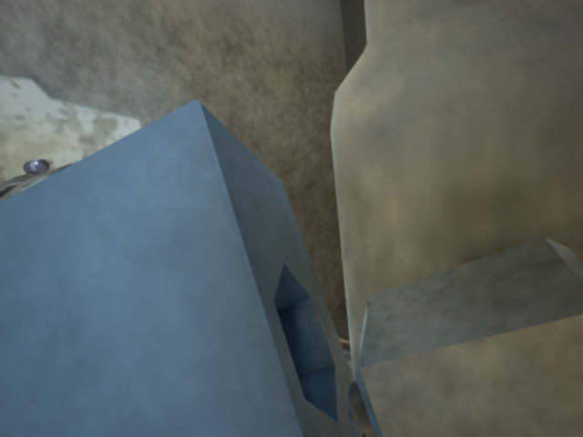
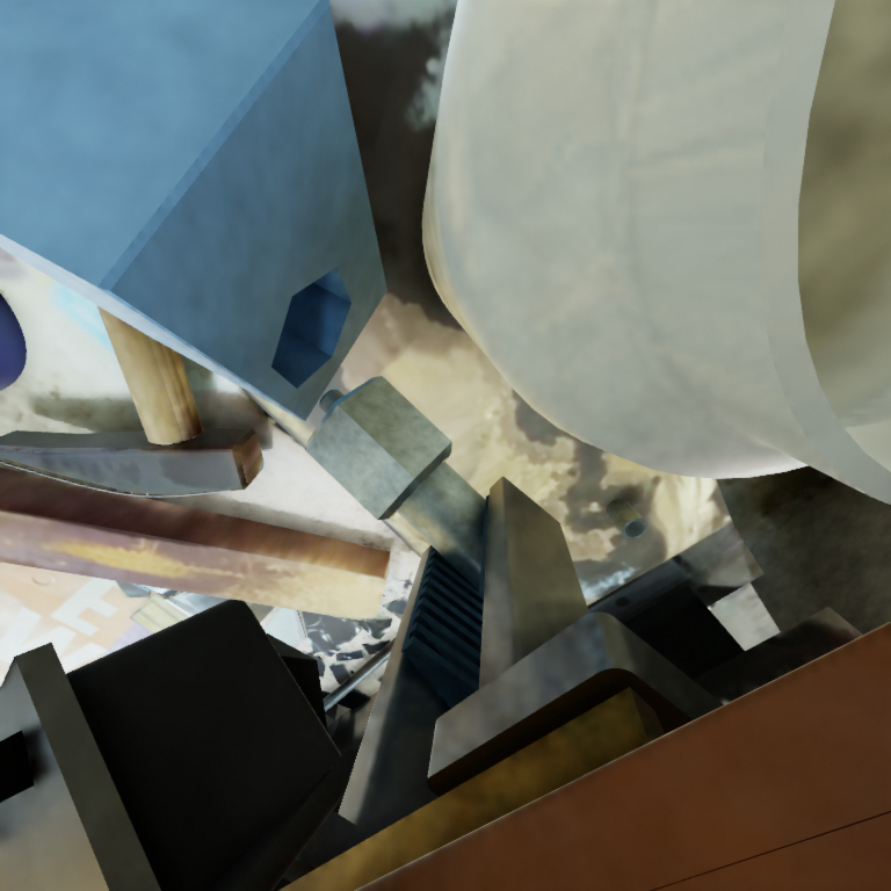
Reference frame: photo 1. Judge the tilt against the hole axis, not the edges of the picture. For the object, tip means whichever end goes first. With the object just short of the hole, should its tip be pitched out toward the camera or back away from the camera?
Out toward the camera
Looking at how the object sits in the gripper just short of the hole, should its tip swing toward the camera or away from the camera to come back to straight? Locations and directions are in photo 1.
Its tip should swing 14° toward the camera.
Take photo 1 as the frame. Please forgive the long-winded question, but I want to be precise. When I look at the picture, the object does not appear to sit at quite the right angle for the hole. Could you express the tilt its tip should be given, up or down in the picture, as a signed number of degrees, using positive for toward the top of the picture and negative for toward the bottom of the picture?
-3°
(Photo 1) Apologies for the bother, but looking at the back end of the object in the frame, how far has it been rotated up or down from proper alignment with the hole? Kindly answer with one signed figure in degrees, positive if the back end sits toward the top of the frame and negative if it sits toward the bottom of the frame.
-3°
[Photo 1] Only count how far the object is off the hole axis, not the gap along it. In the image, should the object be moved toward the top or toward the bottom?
Top
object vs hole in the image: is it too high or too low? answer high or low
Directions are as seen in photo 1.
low
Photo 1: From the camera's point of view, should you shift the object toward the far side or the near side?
The far side
